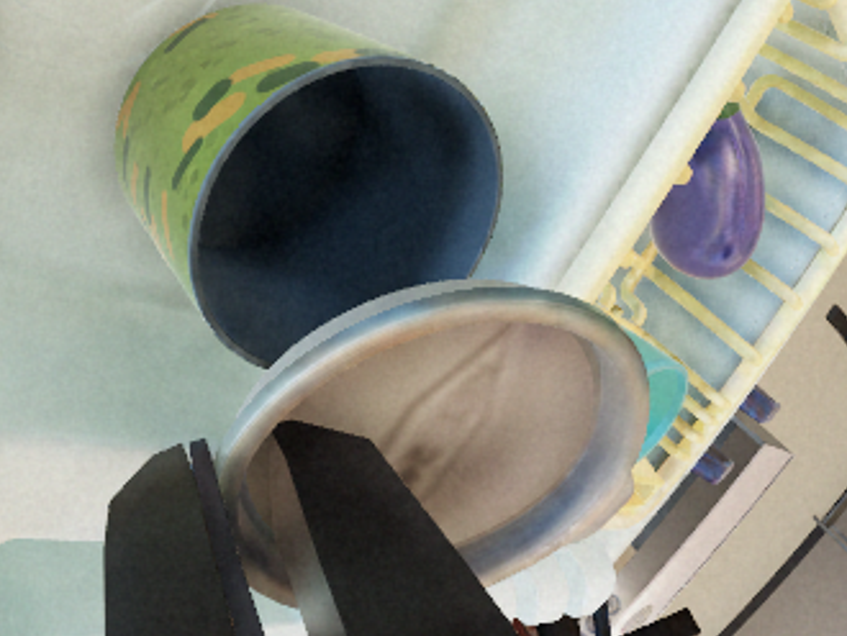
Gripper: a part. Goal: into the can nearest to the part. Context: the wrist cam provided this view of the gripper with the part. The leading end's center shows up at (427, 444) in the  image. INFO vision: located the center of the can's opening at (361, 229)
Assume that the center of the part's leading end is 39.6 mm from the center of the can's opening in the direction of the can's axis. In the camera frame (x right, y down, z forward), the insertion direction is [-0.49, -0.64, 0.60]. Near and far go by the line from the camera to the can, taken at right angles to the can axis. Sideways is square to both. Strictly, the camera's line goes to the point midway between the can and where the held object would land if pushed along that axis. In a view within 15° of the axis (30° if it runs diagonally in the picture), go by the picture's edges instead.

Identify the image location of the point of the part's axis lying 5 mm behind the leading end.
(438, 469)
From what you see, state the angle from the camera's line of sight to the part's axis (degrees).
51.6°
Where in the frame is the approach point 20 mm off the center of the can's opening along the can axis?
(423, 283)
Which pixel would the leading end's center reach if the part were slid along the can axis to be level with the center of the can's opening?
(308, 307)
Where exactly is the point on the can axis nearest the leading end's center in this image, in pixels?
(498, 351)
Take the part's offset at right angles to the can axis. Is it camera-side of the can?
No.
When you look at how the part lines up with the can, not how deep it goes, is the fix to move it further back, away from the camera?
No
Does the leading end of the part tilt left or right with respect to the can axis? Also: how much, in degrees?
right, 12.3°
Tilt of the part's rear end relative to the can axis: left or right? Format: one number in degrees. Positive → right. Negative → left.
-12.3
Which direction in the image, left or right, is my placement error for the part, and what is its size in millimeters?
Left, 16.6 mm
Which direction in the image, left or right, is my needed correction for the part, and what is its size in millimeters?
Right, 16.6 mm
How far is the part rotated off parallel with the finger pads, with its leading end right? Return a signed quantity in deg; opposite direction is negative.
+5.1
